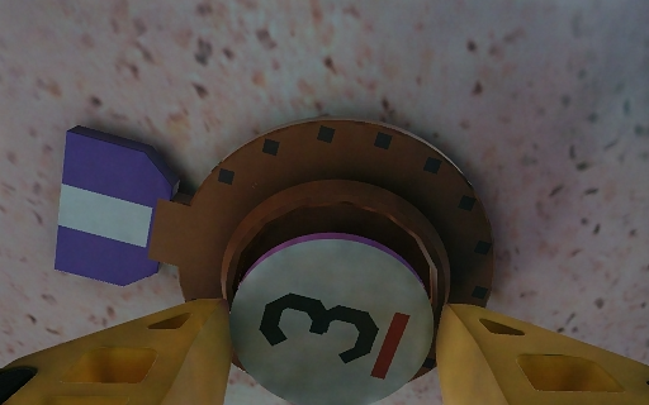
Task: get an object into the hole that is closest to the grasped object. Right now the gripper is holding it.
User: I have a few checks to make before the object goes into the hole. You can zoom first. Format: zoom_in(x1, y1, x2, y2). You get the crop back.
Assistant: zoom_in(190, 65, 530, 405)
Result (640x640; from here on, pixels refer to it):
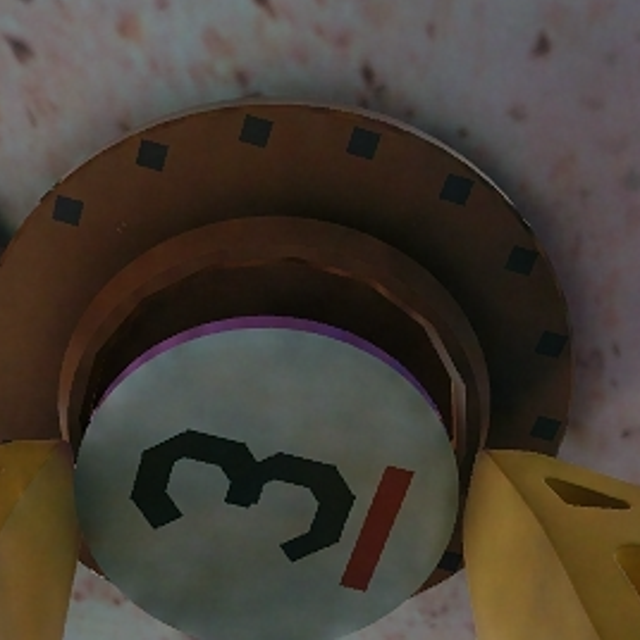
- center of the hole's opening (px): (273, 434)
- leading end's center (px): (266, 482)
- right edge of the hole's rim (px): (464, 436)
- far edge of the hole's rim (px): (272, 583)
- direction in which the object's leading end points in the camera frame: [0.02, -0.37, 0.93]
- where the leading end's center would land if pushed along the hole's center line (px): (266, 450)
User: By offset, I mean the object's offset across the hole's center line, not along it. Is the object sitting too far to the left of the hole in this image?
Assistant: Yes
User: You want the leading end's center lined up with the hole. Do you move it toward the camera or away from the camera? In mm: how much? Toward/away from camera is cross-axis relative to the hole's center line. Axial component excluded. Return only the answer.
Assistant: 2.1 mm toward
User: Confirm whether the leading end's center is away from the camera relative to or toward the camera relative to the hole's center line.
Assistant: away
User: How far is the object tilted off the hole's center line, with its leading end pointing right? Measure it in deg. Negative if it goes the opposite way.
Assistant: 0
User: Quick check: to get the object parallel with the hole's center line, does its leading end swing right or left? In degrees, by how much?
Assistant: 0 degrees
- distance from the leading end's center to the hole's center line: 2.3 mm
